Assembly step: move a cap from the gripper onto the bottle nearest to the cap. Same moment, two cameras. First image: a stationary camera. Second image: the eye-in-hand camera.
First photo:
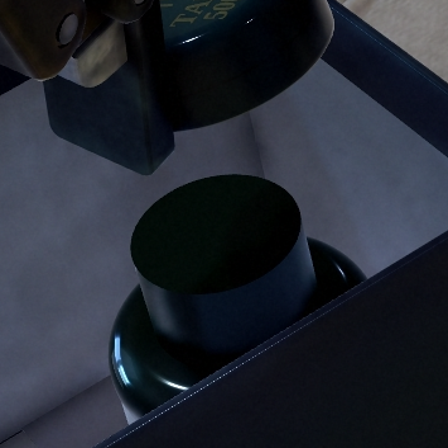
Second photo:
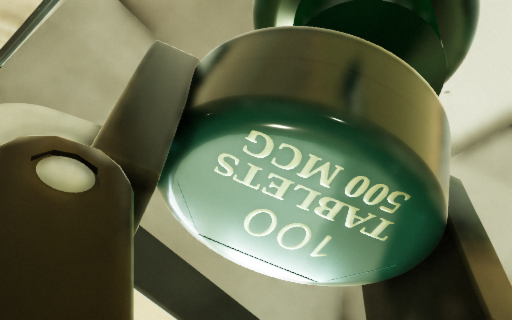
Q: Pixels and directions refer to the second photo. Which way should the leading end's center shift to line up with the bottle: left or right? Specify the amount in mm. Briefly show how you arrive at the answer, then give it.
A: Leading end at (312, 131), bottle at (363, 74)
Gap along the axis ≈ 30.7 mm
Pushed straight on, it lands at (322, 38)
Its miss has a component of 42.5 px left
Scale that way ≈ 5.29 px/mm
Offset = 42.5 / 5.29 = 8.0 mm
Answer: 8.0 mm right
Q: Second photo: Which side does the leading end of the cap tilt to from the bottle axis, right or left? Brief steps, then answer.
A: Leading end at (312, 131)
10 mm back along its center line: (298, 183)
If it were straight, that would be at (308, 173)
The difference has a component of 10.0 px left
At about 7.33 px/mm, that's 10.0 / 7.33 = 1.4 mm
Its tail end leans asin(1.4 / 10) = 8° that way, so its leading end points right
Answer: Right
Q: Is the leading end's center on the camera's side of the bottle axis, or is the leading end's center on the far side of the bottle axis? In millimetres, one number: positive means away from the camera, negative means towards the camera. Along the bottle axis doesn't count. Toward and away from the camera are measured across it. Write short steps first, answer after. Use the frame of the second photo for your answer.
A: The second photo: leading end at (312, 131), bottle at (363, 74)
The first photo: leading end at (228, 65), bottle at (215, 232)
Let g be the gap along the axis, d the offset away from the second photo's camera, and s the offset to the right in the second photo
s ≈ -8.0 mm
In the second photo it looks 8.0 mm out along the axis: 0.49 g + 0.87 d + 0.06 s = 8.0
In the first photo it looks 26.7 mm out along the axis: 0.76 g + 0.2 d - 0.62 s = 26.7
Solving: g = 30.6 mm, d = -7.5 mm
Answer: -7.5
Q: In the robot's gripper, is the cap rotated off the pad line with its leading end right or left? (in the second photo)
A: Right
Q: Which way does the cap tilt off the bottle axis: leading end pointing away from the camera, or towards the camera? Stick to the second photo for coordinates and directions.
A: Towards
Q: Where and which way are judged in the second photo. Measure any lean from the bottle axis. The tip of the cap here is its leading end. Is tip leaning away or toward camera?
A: toward
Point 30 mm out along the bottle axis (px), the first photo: (179, 102)
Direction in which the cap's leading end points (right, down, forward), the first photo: [0.39, 0.78, 0.48]
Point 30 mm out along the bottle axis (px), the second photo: (364, 170)
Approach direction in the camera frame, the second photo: [0.13, -0.60, 0.79]
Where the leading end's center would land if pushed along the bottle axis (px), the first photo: (262, 199)
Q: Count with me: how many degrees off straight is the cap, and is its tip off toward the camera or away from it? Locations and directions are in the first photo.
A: 11 degrees, toward the camera.
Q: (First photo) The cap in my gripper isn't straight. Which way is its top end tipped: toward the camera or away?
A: Away from the camera.
